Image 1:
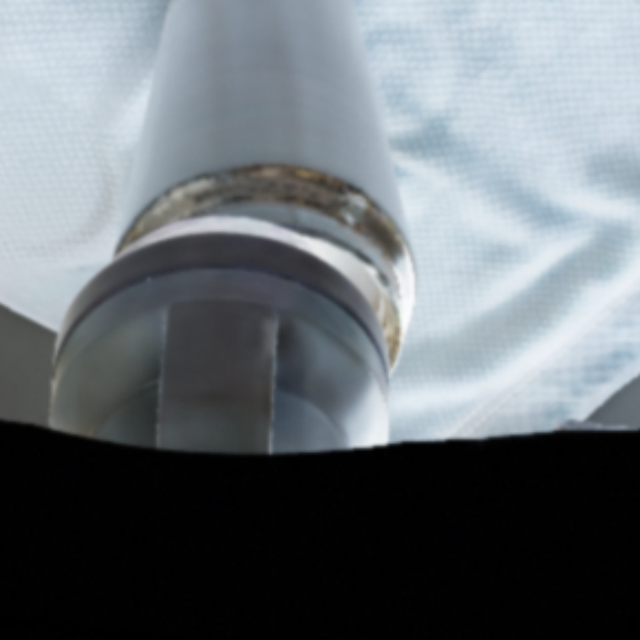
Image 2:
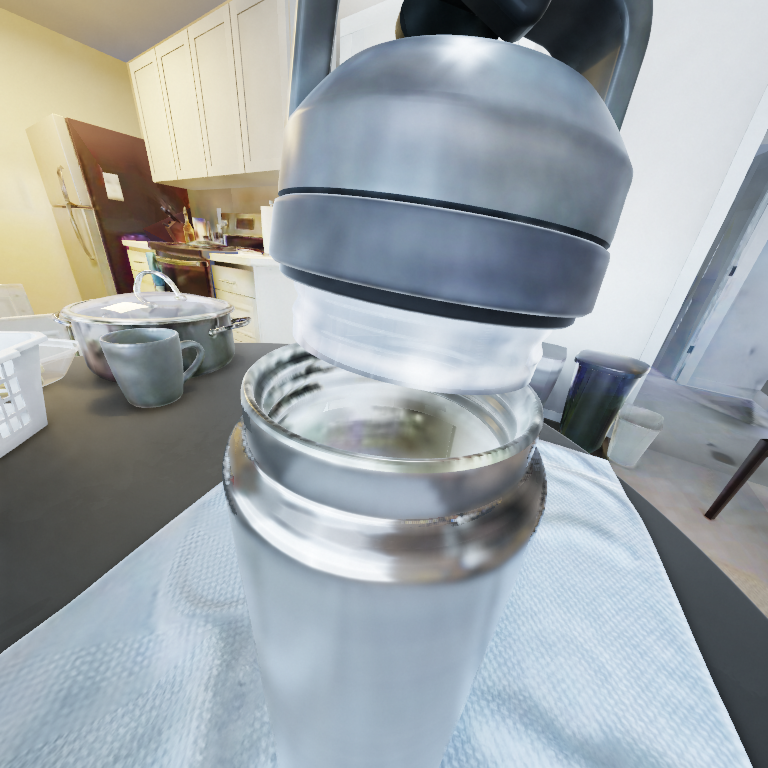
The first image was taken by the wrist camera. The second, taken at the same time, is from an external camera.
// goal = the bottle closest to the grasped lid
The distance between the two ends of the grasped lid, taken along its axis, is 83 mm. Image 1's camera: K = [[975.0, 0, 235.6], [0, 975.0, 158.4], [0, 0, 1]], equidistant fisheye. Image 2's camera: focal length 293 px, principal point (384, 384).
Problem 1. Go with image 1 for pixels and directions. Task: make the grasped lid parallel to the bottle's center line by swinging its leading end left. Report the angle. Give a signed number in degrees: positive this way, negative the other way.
0
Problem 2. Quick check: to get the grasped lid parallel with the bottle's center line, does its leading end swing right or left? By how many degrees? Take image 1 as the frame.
0°
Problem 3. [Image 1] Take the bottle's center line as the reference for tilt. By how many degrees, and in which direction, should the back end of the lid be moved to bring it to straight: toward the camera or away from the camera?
5°, away from the camera
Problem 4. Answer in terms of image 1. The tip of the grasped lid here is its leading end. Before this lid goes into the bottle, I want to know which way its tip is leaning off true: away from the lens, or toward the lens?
Away from the lens
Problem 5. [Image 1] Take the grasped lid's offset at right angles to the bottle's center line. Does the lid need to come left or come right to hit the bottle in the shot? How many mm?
Right, 10.4 mm
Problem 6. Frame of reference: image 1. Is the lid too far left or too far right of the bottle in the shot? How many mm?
Left, 10.4 mm
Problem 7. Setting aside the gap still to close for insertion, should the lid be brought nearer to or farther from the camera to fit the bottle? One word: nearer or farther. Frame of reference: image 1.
farther
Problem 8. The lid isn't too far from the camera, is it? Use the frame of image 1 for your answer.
No, it isn't.
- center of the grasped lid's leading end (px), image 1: (223, 330)
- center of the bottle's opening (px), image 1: (263, 342)
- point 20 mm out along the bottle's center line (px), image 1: (263, 395)
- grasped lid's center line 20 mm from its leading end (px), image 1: (220, 379)
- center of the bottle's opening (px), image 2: (392, 371)
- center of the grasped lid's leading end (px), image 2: (411, 343)
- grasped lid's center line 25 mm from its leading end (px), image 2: (429, 252)
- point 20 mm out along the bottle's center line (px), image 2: (400, 294)
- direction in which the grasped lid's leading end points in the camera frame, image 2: [-0.16, 0.90, 0.39]
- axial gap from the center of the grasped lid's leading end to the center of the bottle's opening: 4.7 mm
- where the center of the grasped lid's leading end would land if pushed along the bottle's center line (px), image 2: (409, 358)
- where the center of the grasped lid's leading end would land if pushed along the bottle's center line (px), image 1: (223, 318)
